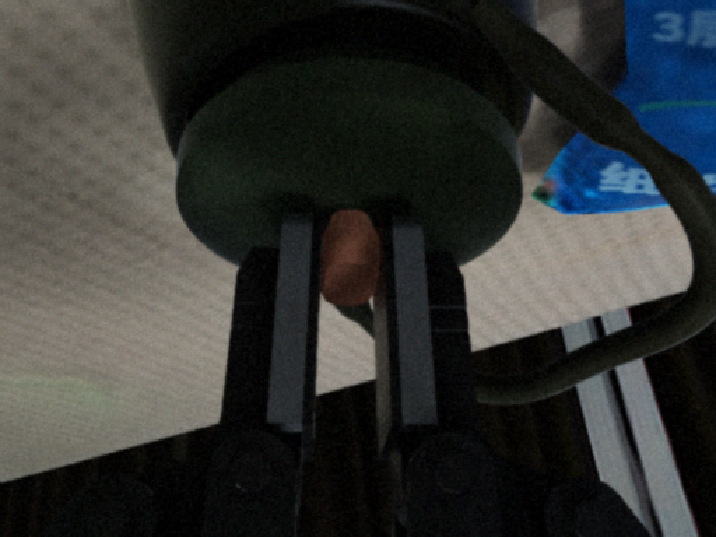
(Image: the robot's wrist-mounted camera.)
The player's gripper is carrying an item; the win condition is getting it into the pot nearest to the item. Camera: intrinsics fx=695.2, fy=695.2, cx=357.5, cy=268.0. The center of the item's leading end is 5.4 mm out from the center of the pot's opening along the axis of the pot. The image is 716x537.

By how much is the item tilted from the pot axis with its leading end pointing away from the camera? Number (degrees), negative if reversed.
0
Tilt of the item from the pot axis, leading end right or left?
right
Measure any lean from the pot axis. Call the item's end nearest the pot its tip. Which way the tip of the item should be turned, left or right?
It should be turned to the left.
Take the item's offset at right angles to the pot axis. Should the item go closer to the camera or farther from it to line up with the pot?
Farther
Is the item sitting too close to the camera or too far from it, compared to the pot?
Too close
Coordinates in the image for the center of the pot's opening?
(352, 141)
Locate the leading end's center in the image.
(349, 150)
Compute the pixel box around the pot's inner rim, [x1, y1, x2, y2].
[184, 10, 516, 229]
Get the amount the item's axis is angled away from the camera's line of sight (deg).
52°
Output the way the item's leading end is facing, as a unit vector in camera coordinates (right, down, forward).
[-0.01, -0.88, 0.48]
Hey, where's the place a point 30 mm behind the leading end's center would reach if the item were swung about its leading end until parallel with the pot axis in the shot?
(365, 280)
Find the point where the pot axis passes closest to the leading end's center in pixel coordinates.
(355, 161)
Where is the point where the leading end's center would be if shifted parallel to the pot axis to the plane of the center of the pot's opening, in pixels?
(347, 129)
